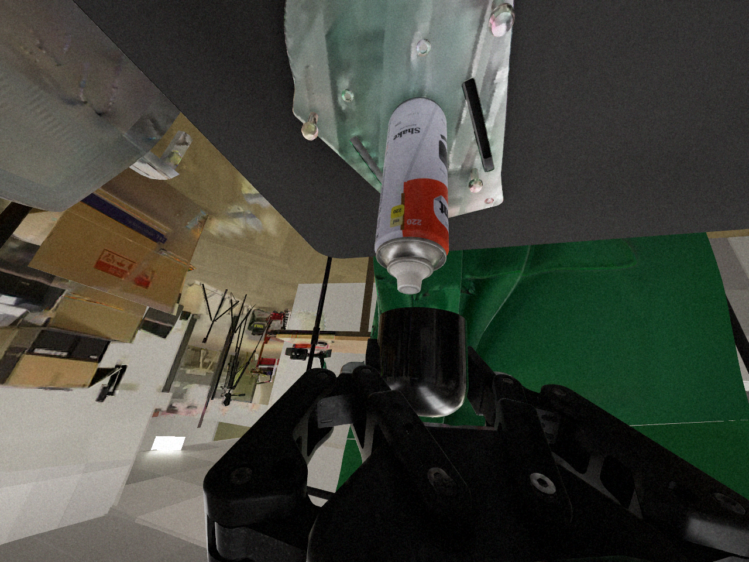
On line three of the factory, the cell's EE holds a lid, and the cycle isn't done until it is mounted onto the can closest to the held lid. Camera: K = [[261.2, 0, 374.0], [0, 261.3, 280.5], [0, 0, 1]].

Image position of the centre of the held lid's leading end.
[421, 321]

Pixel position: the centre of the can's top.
[408, 290]

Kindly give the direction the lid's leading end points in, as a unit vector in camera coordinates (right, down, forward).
[0.10, -0.91, 0.41]
